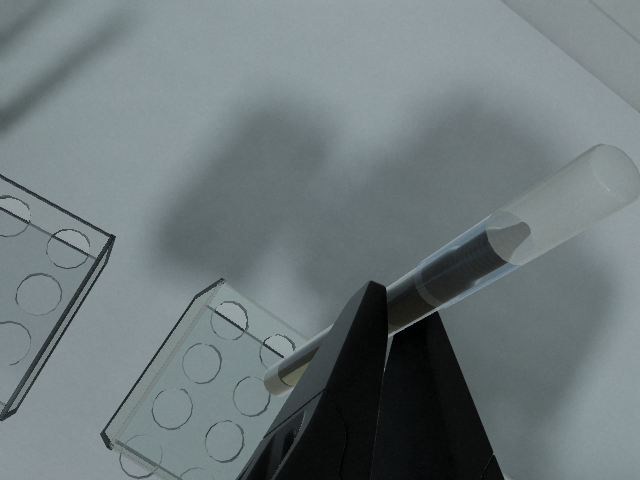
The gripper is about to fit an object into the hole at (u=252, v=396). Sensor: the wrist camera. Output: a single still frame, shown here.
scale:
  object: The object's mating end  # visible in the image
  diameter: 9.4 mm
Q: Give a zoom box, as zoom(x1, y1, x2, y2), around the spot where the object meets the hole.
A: zoom(190, 310, 330, 450)
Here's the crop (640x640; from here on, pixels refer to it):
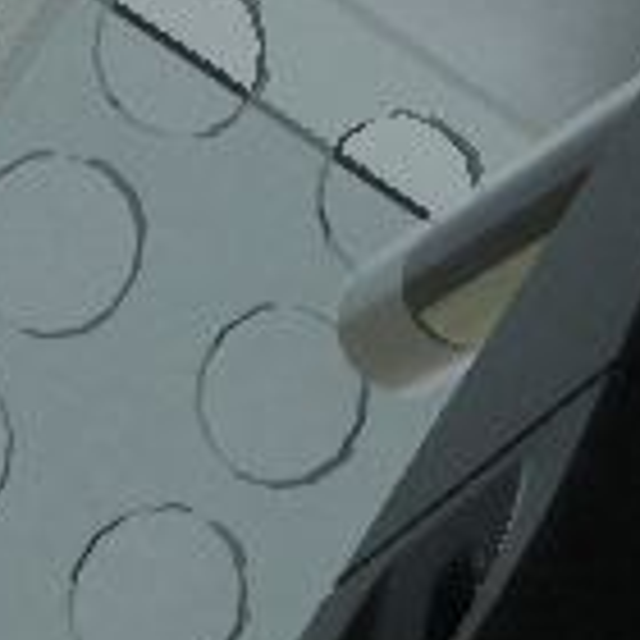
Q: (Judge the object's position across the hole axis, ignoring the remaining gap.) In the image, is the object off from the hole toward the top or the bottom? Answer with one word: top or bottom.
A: top
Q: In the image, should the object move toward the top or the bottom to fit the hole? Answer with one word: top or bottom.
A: bottom
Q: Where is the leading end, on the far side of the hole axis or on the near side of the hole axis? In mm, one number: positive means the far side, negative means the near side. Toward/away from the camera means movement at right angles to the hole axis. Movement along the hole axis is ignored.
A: 5.9
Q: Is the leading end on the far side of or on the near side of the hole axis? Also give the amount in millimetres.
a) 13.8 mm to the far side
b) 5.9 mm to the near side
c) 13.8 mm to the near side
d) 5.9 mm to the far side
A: d
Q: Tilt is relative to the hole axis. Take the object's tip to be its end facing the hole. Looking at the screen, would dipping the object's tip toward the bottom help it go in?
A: No
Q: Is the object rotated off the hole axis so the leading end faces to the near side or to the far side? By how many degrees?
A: 5° to the near side
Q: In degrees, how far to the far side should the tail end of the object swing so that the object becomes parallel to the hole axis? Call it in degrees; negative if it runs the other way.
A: -5
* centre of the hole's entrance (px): (285, 394)
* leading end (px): (394, 328)
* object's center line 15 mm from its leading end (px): (482, 274)
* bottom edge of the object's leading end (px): (397, 400)
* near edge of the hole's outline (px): (200, 391)
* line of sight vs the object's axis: 25°
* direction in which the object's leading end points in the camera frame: [-0.42, 0.41, 0.81]
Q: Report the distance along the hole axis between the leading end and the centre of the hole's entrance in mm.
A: Unclear when looking along the axis: about 0 to 22 mm. A look from the side would settle it.
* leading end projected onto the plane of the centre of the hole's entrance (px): (372, 328)
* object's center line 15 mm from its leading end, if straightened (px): (462, 327)
